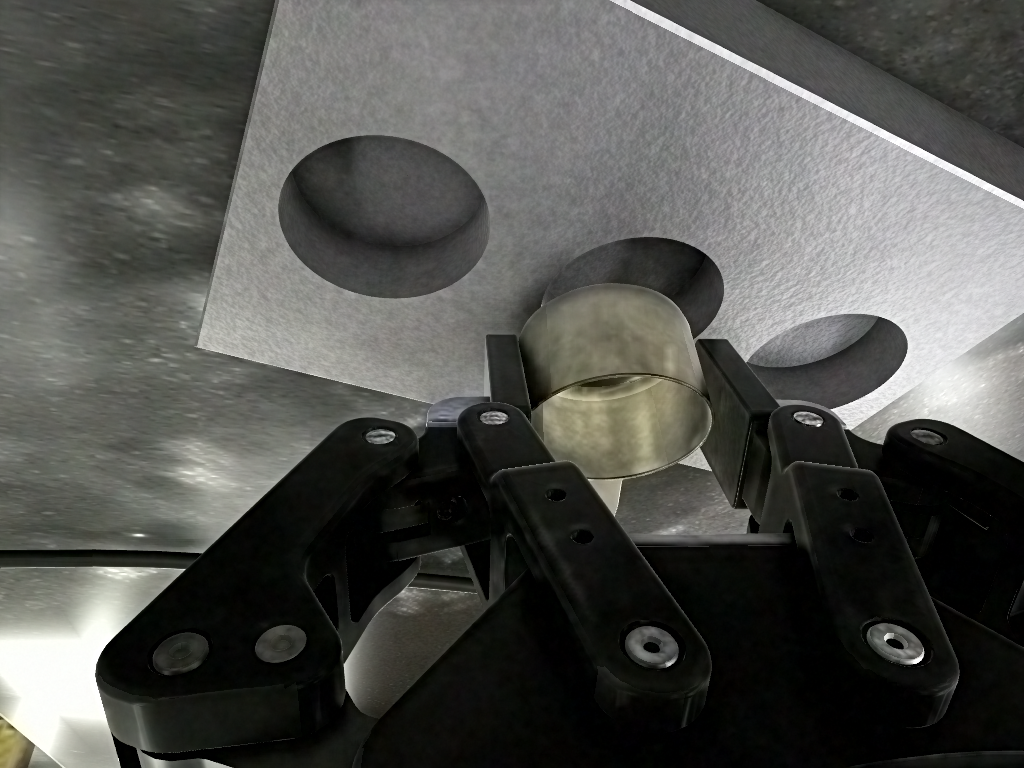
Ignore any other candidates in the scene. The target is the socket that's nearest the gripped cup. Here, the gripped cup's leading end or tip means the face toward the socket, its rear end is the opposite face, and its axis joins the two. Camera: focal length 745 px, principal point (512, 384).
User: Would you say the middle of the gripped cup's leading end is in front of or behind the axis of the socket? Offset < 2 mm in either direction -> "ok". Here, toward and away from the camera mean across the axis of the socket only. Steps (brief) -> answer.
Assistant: Leading end at (600, 333), socket at (631, 306)
Gap along the axis ≈ 3.3 mm
Pushed straight in, it lands at (599, 323)
Its miss has a component of 10.8 px away from the viewer
Scale that way ≈ 2.85 px/mm
Offset = 10.8 / 2.85 = 3.8 mm
=> behind

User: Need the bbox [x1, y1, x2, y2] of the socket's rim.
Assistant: [541, 237, 723, 363]

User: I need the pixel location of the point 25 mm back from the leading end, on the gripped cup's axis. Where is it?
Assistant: (614, 423)

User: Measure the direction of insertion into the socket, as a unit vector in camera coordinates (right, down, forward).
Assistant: [-0.04, -0.80, 0.60]

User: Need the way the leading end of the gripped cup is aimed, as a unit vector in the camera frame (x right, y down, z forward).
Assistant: [-0.04, -0.80, 0.59]
